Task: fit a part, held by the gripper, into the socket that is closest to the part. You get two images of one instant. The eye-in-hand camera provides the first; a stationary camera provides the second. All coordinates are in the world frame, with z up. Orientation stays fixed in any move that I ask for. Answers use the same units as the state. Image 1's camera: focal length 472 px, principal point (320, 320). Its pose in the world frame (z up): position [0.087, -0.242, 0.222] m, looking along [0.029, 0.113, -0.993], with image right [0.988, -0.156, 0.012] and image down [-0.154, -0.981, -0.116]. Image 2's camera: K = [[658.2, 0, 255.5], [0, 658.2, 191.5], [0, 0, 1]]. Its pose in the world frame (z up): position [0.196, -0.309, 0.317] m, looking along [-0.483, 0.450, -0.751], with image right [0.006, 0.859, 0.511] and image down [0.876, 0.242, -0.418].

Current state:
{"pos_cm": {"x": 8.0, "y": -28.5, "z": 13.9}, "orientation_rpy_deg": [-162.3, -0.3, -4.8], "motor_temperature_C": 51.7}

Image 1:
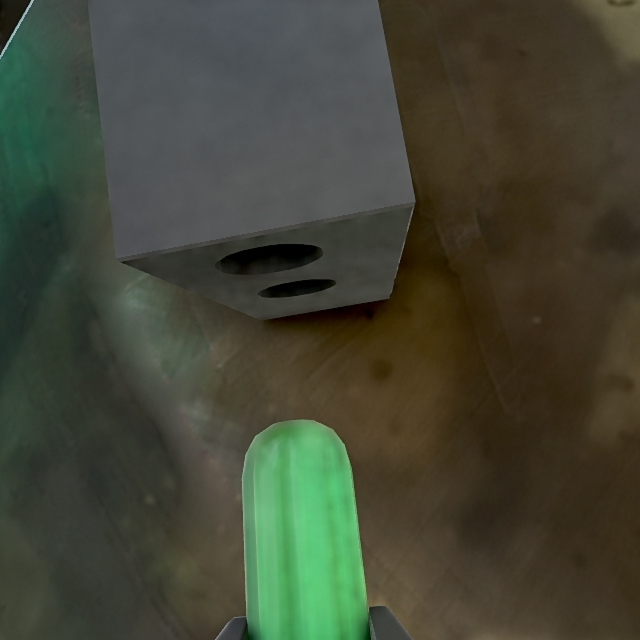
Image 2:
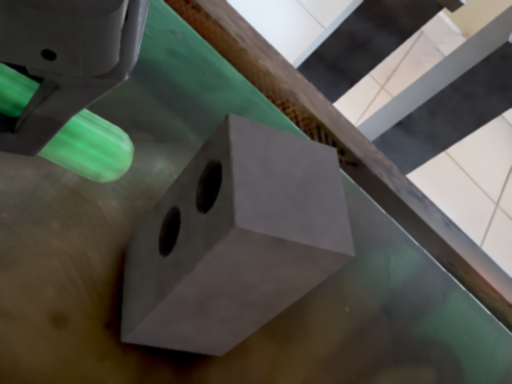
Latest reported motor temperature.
51.7 C
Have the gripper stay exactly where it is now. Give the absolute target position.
{"x": 8.0, "y": -28.5, "z": 13.9}
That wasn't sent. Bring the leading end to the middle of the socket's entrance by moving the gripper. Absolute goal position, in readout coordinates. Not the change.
{"x": 8.0, "y": -25.4, "z": 14.0}
